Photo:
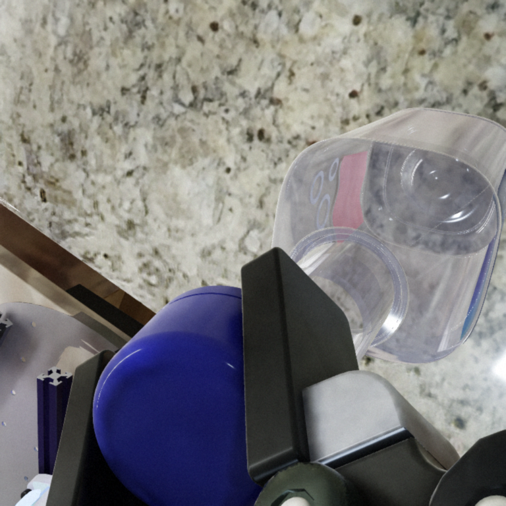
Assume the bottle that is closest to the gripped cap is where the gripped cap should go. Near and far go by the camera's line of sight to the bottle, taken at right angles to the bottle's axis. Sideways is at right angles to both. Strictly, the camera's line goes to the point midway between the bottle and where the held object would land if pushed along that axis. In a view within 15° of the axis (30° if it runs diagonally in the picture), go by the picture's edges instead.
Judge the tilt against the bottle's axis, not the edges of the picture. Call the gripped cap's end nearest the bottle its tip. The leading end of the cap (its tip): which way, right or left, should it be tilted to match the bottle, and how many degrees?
Right, 7°
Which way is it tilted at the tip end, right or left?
left
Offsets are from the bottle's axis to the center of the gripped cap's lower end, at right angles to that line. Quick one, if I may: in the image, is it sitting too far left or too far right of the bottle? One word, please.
left
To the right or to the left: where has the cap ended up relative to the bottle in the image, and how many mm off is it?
To the left, 6.0 mm
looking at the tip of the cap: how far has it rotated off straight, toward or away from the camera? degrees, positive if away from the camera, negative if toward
+8°
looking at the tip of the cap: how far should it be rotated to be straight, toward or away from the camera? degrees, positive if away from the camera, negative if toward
-8°
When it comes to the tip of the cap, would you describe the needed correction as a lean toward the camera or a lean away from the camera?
Toward
